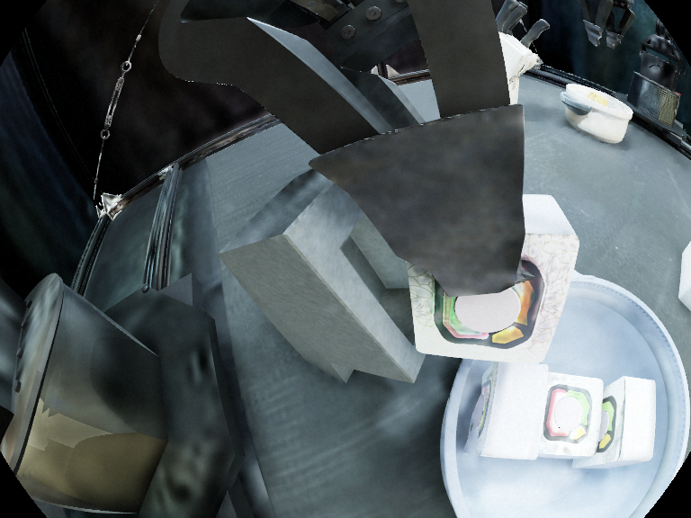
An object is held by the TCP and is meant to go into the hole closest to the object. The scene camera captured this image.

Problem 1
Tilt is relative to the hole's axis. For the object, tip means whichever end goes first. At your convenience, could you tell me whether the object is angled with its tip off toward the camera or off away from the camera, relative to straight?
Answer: Toward

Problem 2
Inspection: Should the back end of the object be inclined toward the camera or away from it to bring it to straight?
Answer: The back end should be inclined 17° toward the camera.

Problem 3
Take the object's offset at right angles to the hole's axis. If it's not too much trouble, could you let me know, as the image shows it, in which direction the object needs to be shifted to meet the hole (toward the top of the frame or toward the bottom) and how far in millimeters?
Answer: Toward the top of the frame, 1.5 mm

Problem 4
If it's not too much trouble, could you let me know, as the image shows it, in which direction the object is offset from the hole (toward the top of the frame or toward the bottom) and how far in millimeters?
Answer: Toward the bottom of the frame, 1.5 mm

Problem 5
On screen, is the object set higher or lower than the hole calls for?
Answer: lower

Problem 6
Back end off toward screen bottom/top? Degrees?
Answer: Toward screen bottom, 6°

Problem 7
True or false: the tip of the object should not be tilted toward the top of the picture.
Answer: True

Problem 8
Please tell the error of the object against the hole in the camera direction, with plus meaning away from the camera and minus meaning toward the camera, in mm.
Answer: +0.9 mm
